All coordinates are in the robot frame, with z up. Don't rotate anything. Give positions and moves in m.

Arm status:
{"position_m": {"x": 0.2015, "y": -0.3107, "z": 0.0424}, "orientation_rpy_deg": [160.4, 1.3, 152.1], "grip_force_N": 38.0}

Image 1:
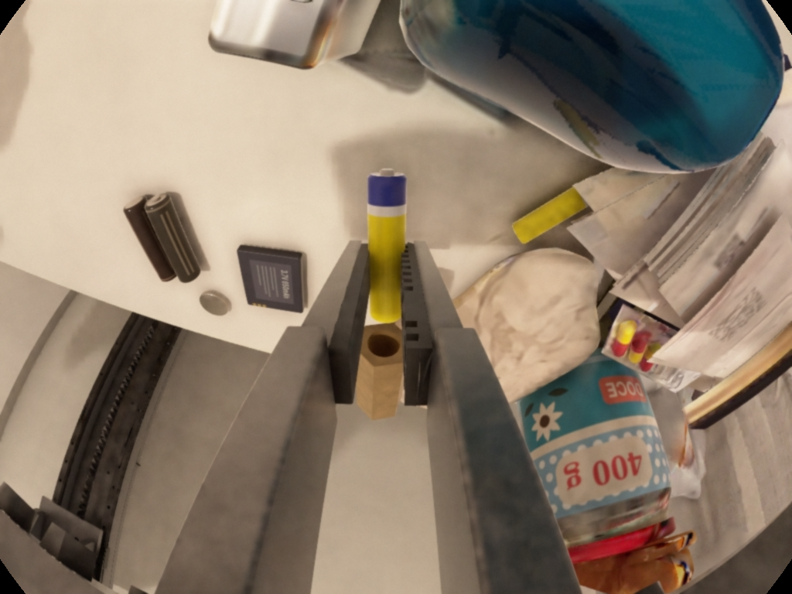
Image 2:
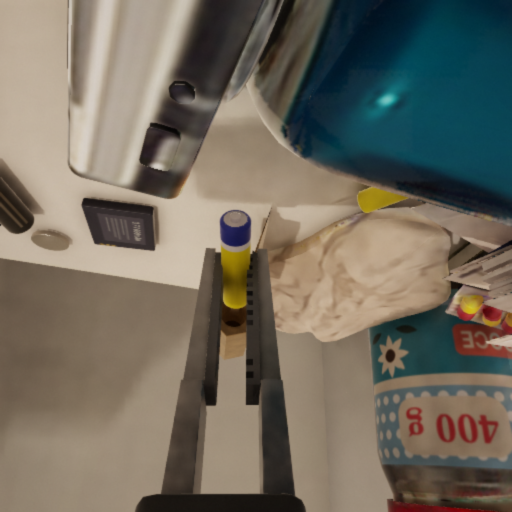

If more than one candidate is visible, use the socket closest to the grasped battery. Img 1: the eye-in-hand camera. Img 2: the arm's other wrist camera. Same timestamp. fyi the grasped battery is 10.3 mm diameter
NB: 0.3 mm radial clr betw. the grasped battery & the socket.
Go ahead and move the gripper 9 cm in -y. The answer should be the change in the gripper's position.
{"x": 0.0000, "y": -0.0900, "z": 0.0000}
